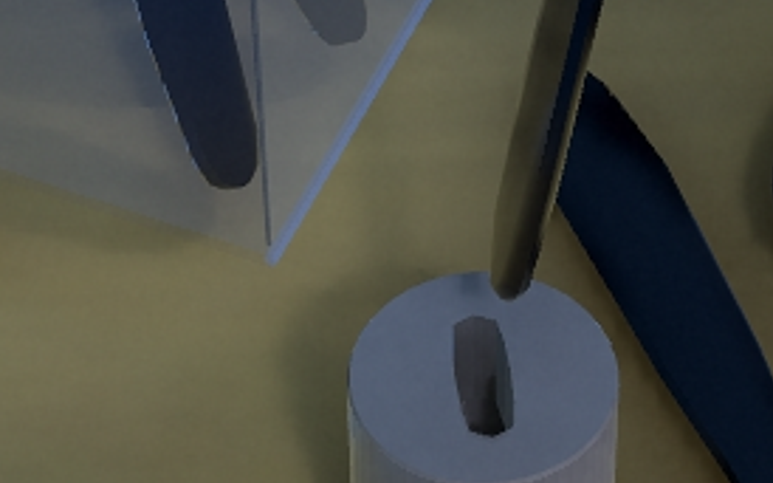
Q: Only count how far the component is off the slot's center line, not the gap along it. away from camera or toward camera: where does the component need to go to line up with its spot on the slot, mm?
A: toward camera, 0.7 mm
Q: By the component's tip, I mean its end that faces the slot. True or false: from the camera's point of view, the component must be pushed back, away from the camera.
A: False
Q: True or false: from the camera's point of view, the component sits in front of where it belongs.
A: False
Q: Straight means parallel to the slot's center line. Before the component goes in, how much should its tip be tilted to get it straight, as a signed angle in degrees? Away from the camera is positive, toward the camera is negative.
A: +3°
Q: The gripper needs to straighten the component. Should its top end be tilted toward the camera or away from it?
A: toward
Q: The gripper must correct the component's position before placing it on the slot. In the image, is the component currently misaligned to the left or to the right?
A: To the right
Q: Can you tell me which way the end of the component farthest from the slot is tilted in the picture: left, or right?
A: Right
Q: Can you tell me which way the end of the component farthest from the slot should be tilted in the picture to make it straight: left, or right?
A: Left
